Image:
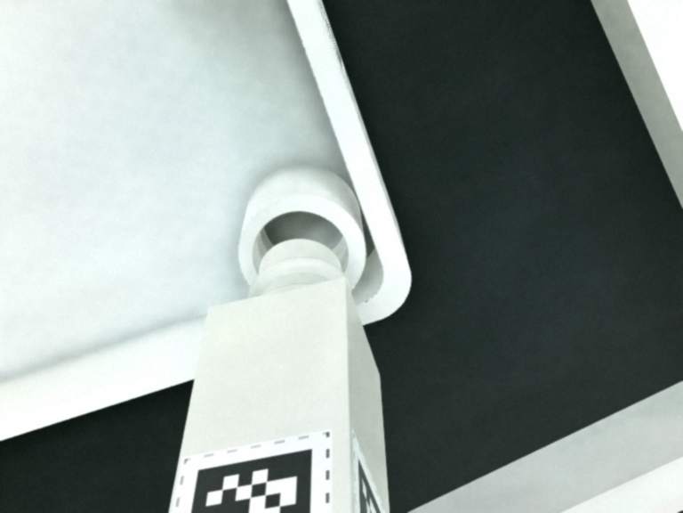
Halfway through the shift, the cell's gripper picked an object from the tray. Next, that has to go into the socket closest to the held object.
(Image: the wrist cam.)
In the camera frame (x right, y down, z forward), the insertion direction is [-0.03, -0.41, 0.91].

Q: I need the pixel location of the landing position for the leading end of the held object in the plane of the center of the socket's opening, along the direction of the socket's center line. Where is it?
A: (301, 255)
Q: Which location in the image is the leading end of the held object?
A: (300, 270)
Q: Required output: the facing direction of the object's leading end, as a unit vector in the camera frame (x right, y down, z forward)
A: [-0.01, -0.60, 0.80]
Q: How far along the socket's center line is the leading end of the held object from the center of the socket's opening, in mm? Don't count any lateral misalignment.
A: 8.9 mm
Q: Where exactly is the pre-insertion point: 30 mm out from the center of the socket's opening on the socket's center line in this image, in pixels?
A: (298, 311)
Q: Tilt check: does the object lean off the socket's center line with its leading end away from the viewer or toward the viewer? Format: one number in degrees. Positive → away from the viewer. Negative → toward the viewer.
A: -13
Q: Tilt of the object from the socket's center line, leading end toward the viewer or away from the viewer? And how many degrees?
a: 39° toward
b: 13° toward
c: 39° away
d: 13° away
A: b
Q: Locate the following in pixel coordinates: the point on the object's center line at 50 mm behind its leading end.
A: (292, 429)
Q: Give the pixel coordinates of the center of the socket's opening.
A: (300, 255)
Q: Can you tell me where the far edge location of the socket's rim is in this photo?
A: (298, 298)
